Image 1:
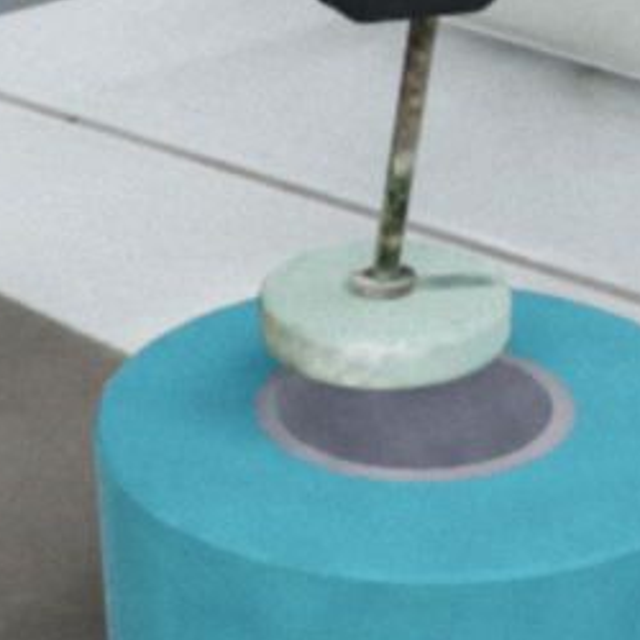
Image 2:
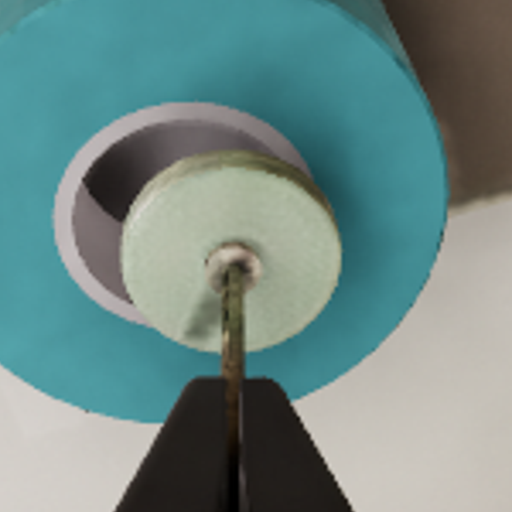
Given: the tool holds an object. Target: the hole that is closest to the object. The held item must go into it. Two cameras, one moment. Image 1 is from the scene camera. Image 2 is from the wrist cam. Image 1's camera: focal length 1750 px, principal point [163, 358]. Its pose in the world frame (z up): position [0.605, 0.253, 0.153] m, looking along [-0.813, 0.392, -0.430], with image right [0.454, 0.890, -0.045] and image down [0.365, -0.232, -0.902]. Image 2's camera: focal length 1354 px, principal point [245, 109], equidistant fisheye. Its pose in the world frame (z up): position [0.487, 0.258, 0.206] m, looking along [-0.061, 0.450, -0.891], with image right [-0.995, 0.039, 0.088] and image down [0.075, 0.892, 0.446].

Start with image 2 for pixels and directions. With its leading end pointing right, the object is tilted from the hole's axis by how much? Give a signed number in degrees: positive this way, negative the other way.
1
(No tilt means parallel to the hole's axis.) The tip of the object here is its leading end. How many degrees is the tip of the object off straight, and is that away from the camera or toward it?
2°, away from the camera
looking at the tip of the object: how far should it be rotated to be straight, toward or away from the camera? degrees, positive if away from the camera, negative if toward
-2°
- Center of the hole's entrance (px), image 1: [412, 402]
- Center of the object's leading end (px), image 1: [383, 333]
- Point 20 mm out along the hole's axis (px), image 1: [416, 197]
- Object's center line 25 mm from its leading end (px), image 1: [383, 73]
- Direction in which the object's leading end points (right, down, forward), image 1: [0.06, 0.89, 0.46]
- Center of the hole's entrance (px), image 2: [186, 221]
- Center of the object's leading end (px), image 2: [229, 242]
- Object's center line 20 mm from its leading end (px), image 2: [240, 351]
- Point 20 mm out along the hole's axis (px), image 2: [197, 328]
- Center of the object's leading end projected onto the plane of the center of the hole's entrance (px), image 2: [226, 215]
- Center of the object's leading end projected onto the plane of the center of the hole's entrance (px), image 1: [382, 385]
